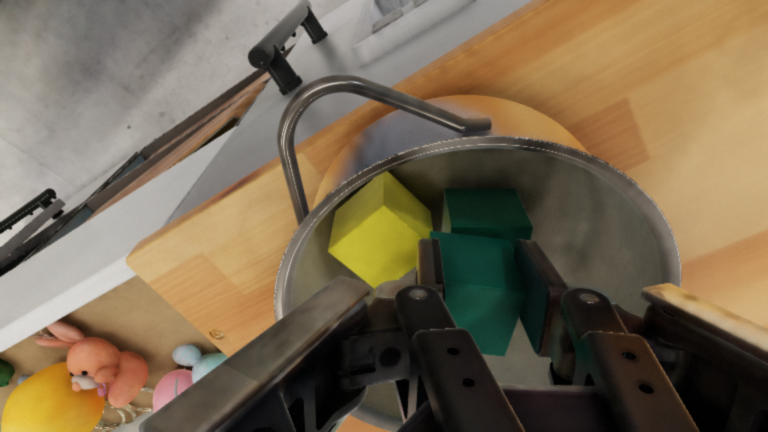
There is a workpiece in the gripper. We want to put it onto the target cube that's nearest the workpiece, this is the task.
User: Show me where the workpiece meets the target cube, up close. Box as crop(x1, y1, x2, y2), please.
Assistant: crop(280, 170, 540, 430)
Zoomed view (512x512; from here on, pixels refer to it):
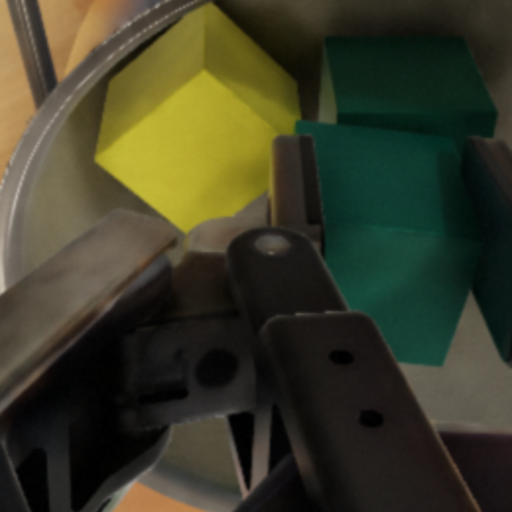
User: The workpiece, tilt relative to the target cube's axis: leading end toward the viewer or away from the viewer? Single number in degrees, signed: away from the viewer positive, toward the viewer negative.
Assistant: 1
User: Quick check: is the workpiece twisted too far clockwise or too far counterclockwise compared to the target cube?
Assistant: clockwise
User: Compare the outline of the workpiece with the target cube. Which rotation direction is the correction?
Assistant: Counterclockwise
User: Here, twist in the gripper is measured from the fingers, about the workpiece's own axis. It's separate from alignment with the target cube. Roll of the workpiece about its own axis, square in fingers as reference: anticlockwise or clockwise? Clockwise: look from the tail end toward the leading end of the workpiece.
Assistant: clockwise
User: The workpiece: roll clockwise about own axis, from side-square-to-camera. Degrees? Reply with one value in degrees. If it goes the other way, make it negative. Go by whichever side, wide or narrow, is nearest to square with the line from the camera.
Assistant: 20
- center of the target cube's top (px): [410, 176]
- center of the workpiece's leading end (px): [357, 190]
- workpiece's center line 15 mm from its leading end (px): [367, 241]
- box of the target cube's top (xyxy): [327, 110, 500, 236]
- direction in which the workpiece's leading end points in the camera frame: [0.02, -0.52, 0.85]
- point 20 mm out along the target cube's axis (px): [429, 246]
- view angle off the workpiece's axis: 38°
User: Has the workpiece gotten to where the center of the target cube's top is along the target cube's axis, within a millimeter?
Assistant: yes
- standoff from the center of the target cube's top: 1 mm
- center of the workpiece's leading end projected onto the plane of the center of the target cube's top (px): [357, 188]
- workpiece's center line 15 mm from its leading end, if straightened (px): [368, 242]
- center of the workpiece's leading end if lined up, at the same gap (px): [410, 178]
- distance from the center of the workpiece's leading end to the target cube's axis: 10 mm
